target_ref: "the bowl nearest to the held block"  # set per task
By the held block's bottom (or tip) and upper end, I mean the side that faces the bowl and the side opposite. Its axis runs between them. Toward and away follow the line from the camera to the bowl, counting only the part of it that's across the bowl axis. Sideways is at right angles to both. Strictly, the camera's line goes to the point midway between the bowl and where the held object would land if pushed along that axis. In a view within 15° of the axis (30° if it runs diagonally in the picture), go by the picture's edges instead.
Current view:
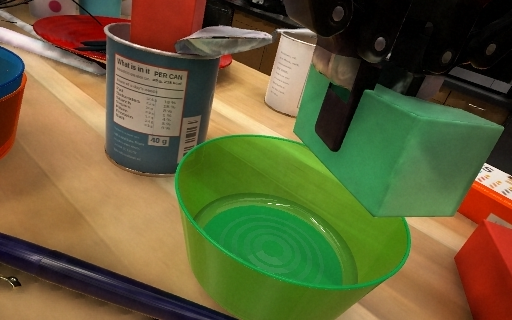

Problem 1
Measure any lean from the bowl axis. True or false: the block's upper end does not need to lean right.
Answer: false
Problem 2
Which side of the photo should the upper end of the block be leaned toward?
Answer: The right.
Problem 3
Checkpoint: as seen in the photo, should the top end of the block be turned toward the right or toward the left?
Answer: right
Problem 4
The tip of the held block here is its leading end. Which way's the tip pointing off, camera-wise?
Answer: Toward the camera.
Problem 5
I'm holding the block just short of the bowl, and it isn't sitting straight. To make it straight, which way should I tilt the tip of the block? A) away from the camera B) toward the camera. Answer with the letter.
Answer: A
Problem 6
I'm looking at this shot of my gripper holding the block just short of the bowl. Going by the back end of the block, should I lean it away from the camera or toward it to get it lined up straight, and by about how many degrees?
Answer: Toward the camera, 3°
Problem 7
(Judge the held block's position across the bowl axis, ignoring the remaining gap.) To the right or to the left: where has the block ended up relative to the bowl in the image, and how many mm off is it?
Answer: To the right, 25 mm
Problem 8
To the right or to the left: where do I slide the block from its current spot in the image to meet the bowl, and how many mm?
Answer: To the left, 25 mm
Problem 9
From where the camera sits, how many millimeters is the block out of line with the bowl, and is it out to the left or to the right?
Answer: 25 mm, to the right
